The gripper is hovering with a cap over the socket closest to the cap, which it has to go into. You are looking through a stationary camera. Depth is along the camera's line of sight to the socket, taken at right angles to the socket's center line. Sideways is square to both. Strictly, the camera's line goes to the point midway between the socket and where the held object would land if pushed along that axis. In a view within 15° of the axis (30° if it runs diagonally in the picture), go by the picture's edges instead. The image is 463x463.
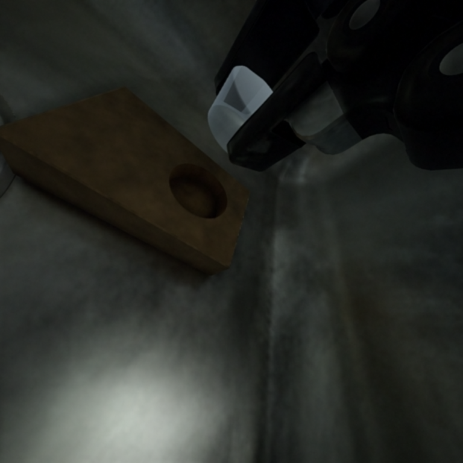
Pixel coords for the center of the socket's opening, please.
[201, 190]
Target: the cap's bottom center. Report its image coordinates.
[235, 134]
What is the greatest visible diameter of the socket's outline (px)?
67 px
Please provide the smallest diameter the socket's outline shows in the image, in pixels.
44 px
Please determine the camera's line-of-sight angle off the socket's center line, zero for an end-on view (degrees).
47 degrees
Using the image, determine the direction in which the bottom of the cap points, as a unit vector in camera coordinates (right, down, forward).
[-0.58, 0.27, 0.77]
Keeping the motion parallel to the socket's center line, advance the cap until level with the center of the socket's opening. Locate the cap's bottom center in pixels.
[212, 165]
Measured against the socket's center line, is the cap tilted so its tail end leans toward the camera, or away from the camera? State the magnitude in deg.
Toward, 7 degrees
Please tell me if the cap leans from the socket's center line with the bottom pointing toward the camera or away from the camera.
Away
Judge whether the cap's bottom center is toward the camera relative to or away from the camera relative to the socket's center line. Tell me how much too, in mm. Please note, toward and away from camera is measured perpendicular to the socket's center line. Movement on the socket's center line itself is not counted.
Away, 21.4 mm
